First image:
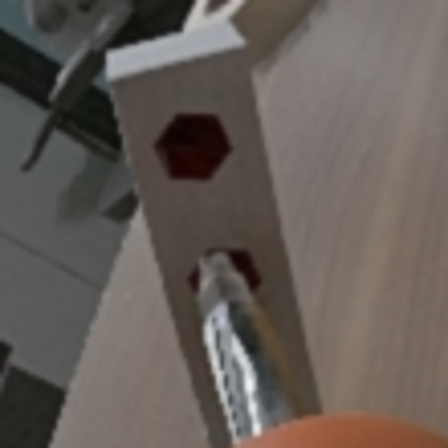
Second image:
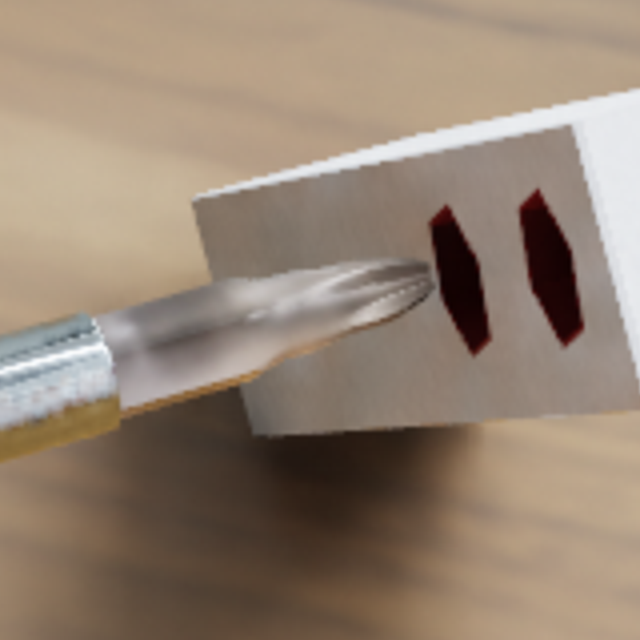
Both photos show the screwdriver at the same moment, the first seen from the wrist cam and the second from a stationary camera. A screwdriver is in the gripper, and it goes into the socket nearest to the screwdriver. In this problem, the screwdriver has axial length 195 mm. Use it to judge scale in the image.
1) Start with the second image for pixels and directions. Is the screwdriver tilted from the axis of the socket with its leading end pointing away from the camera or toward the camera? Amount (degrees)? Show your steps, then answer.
If it were straight, the screwdriver would be seen about 74° from end-on
It's seen about 72° from end-on
Its rear end leans 74 - 72 = 2° toward the camera, so its leading end points away from the camera
Final answer: away, 2°

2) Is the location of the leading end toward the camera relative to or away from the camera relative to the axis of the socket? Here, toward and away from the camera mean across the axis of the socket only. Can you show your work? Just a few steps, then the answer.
The second image: leading end at [428, 275], socket at [460, 281]
The first image: leading end at [212, 260], socket at [225, 280]
Let g be the gap along the axis, d the offset away from the second image's camera, and s the offset downward in the second image
s ≈ -1.0 mm
In the second image it looks 2.0 mm out along the axis: 0.96 g + 0.28 d = 2.0
In the first image it looks -3.4 mm out along the axis: 0.42 g + 0.91 d + 0.03 s = -3.4
Solving: g = 3.7 mm, d = -5.4 mm
Final answer: toward
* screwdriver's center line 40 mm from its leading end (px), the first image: [257, 387]
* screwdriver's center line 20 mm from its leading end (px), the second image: [160, 352]
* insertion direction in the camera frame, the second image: [0.91, -0.27, 0.32]
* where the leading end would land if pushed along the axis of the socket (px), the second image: [477, 261]
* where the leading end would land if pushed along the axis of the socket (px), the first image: [209, 251]

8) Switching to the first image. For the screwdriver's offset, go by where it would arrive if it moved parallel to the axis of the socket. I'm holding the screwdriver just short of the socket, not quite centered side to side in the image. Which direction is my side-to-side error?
Leftward.

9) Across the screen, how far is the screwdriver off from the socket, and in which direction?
0.9 mm to the left
